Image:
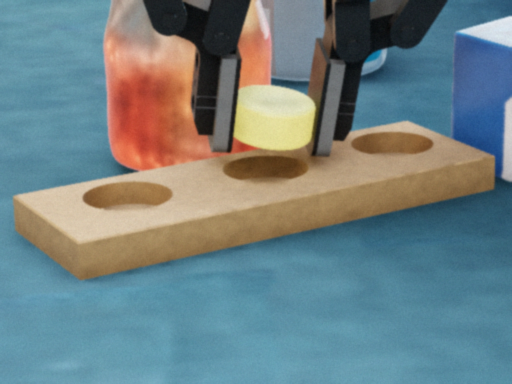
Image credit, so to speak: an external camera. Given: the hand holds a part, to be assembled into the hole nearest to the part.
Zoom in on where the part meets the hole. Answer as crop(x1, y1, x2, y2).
crop(210, 50, 370, 210)
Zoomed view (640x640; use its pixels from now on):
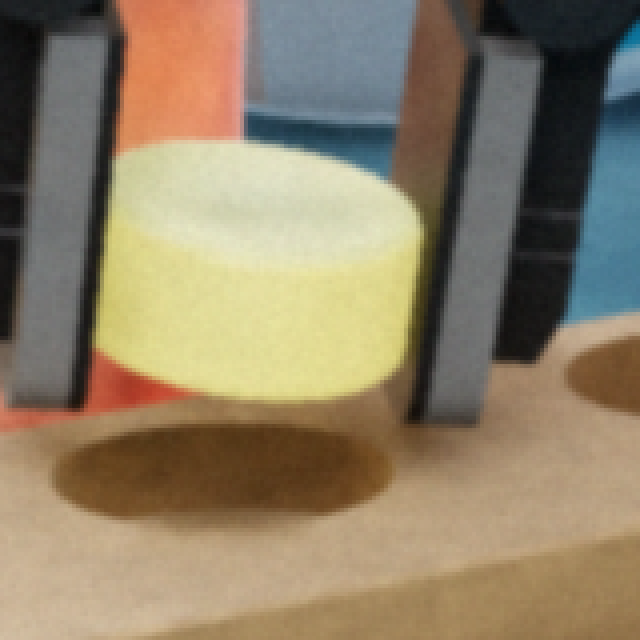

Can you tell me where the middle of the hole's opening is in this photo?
[222, 474]

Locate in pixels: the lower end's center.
[238, 340]

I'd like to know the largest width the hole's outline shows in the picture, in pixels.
345

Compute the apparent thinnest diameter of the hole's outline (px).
105

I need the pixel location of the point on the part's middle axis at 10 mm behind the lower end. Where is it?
[252, 235]

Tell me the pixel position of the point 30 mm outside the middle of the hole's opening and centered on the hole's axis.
[215, 144]

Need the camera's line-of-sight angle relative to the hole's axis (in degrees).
72

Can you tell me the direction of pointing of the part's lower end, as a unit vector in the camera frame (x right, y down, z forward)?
[-0.13, 0.91, 0.40]

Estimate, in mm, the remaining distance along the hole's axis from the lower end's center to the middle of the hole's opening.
11.1 mm

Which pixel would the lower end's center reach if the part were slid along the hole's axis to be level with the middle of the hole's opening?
[240, 460]

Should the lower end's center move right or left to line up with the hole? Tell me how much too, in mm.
1.6 mm left

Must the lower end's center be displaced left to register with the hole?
yes

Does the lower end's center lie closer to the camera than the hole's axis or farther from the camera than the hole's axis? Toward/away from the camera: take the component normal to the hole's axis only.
farther

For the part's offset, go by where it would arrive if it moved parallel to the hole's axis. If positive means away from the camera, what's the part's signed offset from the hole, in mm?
+3.7 mm

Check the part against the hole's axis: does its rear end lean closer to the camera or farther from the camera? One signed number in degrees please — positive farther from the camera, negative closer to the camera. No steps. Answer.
-5

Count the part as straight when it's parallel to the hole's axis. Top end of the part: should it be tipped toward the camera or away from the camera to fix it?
away

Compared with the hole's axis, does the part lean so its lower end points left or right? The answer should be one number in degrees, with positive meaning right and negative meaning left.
-8

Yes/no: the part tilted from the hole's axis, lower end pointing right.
no

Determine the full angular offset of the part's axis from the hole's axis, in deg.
10
